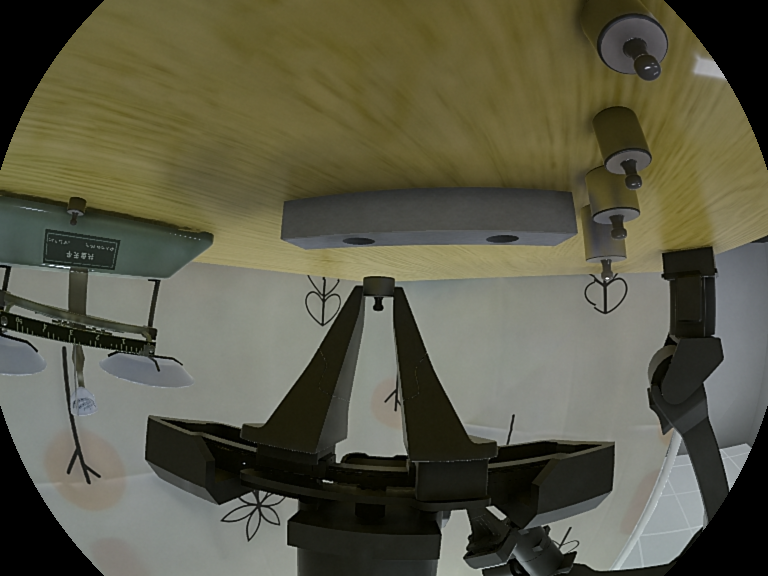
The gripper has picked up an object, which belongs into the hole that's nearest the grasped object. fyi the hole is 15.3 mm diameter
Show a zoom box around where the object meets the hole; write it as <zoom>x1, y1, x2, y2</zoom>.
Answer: <zoom>310, 230, 440, 360</zoom>
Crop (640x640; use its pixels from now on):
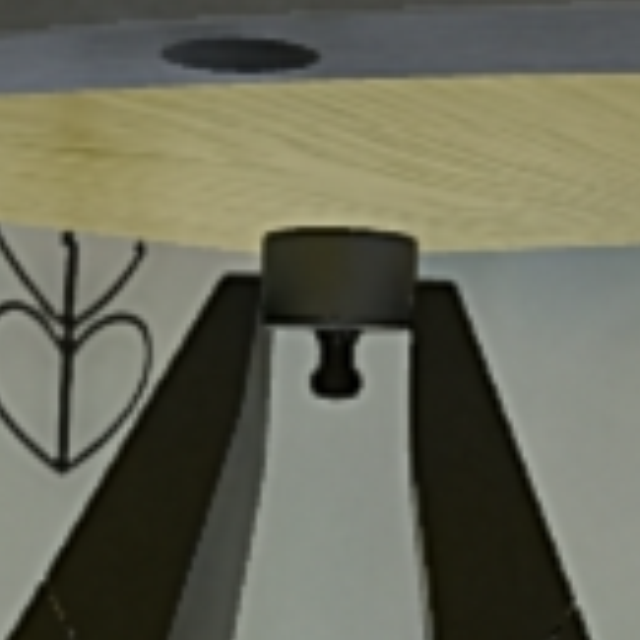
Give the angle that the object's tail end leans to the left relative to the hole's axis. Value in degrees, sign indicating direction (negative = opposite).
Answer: 1
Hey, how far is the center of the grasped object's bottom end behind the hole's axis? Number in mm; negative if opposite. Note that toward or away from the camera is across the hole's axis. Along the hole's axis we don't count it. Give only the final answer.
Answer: -2
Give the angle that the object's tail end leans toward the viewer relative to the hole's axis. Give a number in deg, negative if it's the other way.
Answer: 2
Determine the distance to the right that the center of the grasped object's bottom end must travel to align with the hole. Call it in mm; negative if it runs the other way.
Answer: -10
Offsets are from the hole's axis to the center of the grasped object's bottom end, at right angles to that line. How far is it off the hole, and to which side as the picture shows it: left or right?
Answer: 10 mm to the right
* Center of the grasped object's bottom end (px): [340, 235]
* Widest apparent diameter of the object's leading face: 158 px
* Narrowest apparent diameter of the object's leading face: 20 px
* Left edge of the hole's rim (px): [160, 55]
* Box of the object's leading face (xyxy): [261, 225, 419, 245]
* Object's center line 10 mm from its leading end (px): [337, 344]
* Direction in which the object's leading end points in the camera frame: [0.03, -1.00, 0.09]
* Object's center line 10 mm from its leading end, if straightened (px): [339, 344]
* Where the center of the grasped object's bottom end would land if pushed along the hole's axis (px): [343, 53]
